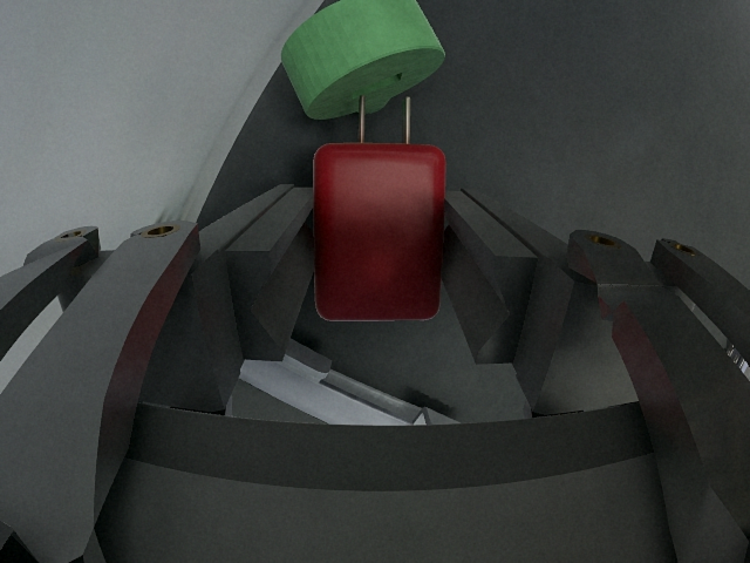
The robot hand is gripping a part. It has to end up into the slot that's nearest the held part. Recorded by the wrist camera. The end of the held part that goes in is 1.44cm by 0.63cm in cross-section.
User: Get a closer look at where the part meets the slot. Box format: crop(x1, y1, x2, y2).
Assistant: crop(320, 20, 570, 270)
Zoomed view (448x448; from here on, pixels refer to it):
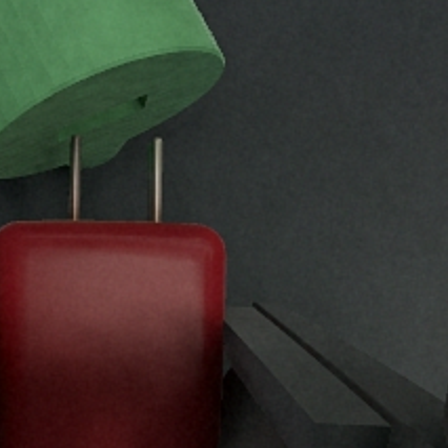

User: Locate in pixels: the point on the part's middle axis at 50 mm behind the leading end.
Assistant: (112, 445)

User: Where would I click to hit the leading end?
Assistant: (115, 139)

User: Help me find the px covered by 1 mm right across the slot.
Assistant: 6.1

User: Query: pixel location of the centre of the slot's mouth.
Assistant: (102, 118)

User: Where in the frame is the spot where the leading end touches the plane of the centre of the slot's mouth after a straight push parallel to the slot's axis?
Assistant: (103, 113)

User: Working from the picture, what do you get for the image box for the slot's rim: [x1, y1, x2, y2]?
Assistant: [56, 93, 148, 142]

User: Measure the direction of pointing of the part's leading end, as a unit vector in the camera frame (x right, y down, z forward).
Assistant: [0.01, -0.97, -0.26]

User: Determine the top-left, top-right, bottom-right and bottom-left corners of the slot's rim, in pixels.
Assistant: (56, 129), (148, 93), (143, 108), (58, 142)

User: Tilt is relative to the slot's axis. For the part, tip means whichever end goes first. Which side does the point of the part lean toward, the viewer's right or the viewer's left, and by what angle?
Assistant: The viewer's right, 25°

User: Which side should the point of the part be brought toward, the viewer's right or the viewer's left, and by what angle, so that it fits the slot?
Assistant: The viewer's left, 25°

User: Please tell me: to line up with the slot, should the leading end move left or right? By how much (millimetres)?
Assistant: left, 0.5 mm

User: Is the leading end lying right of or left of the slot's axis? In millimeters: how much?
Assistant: right, 0.5 mm

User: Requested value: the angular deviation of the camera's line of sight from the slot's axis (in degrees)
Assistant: 74 degrees

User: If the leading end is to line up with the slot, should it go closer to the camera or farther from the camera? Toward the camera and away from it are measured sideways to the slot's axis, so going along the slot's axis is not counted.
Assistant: farther

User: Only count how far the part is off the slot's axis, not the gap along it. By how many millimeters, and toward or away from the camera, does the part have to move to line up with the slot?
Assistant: 2.3 mm away from the camera.

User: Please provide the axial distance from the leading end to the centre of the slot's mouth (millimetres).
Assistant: 4.8 mm
